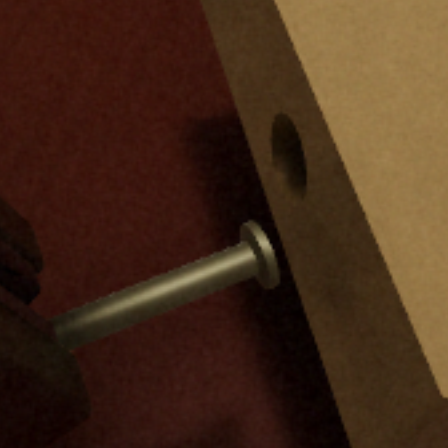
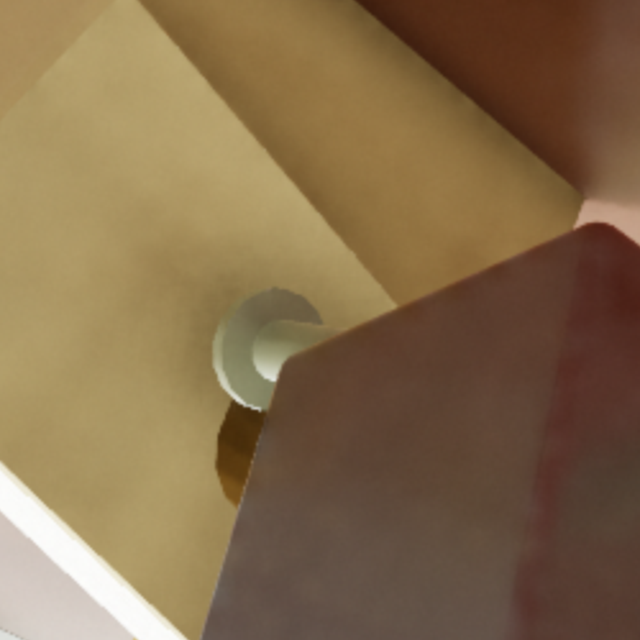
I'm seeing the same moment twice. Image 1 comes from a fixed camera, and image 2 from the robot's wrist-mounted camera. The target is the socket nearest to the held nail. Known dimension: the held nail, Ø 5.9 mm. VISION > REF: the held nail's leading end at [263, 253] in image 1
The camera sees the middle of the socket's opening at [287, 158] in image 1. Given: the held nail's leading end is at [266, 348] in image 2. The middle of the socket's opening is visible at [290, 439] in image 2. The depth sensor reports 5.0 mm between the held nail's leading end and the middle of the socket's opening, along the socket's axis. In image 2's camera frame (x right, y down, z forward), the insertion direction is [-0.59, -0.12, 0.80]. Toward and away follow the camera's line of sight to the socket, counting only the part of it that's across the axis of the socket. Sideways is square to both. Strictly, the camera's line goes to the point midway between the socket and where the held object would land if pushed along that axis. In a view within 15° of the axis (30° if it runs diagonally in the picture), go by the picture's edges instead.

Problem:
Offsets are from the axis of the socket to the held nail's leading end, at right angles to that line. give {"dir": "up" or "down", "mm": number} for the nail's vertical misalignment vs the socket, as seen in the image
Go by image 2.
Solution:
{"dir": "up", "mm": 3.5}
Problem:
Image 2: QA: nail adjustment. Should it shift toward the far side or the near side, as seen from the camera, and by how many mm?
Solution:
Far side, 7.8 mm
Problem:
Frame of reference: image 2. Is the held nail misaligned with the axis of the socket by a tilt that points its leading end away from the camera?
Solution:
Yes
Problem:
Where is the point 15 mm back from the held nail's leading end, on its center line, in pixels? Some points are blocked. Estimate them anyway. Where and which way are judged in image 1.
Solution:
[111, 313]
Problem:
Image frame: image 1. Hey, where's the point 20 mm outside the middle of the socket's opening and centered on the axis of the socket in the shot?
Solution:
[90, 184]
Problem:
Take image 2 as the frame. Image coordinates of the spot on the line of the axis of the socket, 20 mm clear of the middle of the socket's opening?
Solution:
[522, 568]
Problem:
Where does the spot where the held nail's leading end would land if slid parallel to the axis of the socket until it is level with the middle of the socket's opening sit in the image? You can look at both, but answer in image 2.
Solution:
[215, 322]
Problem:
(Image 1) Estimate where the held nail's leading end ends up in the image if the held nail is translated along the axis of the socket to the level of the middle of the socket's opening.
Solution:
[314, 245]
